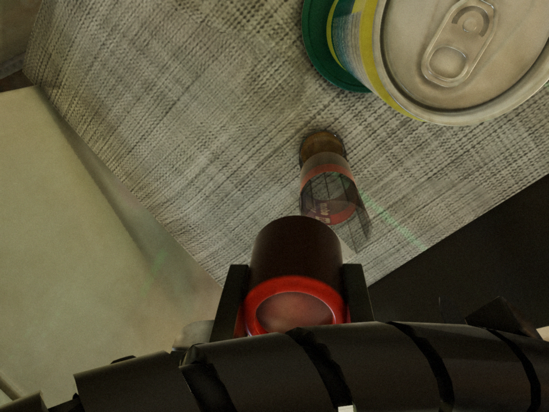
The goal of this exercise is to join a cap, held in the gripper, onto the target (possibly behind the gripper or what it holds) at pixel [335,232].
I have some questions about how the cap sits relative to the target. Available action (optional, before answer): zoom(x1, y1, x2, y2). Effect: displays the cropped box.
zoom(150, 110, 430, 390)
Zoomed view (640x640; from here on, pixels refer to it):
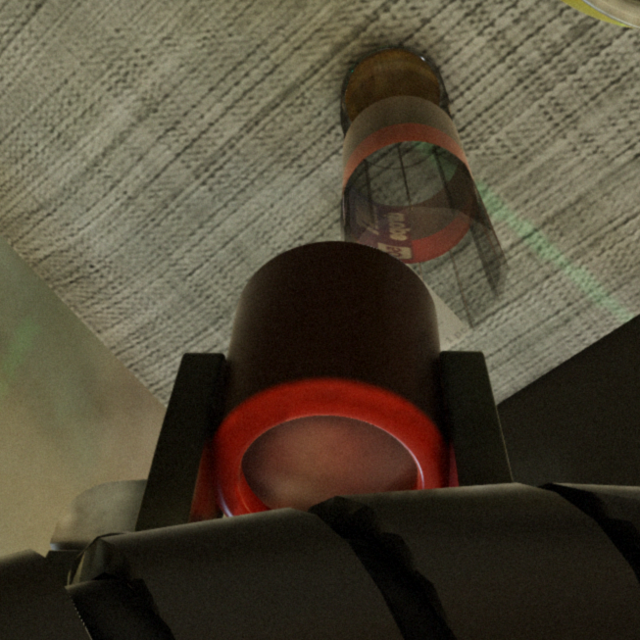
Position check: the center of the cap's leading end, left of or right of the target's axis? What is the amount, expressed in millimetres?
18.2 mm left
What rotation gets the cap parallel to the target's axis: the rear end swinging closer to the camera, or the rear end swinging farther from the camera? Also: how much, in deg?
3° closer
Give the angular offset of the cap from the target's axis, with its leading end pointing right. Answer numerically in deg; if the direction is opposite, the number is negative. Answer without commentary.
+1
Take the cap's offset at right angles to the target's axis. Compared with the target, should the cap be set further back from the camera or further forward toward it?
Further forward
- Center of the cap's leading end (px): (335, 327)
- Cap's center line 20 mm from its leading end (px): (334, 399)
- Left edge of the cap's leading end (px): (235, 334)
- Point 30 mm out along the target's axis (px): (443, 371)
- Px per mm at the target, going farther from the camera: 4.3
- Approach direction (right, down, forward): [0.05, -0.44, 0.89]
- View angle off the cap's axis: 37°
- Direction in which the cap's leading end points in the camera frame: [0.06, -0.50, 0.87]
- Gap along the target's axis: 11.9 mm
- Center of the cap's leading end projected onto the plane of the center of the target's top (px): (335, 294)
